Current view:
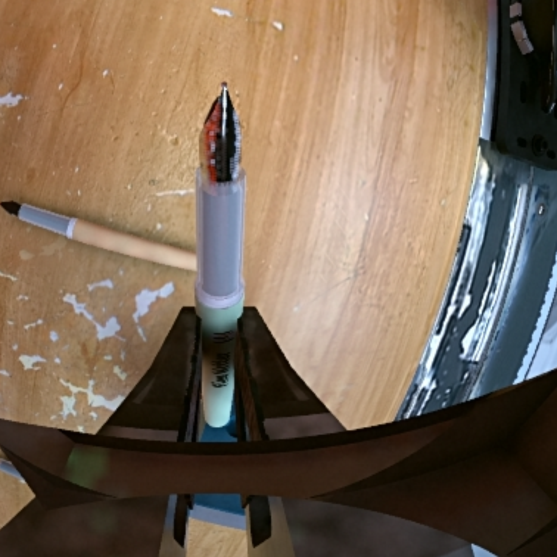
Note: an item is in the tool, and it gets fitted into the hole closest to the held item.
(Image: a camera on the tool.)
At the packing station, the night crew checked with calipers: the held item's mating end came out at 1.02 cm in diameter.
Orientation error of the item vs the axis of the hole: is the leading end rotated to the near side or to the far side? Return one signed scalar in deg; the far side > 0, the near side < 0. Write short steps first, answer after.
If it were straight, the item would be seen about 22° from end-on
It's seen about 22° from end-on
Its rear end leans 22 - 22 = 0°
Answer: 0
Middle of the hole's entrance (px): [239, 426]
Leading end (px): [217, 417]
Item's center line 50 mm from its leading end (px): [218, 353]
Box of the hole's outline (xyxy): [225, 414, 253, 438]
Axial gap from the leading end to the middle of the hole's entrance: 4.4 mm
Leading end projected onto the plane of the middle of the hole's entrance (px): [216, 421]
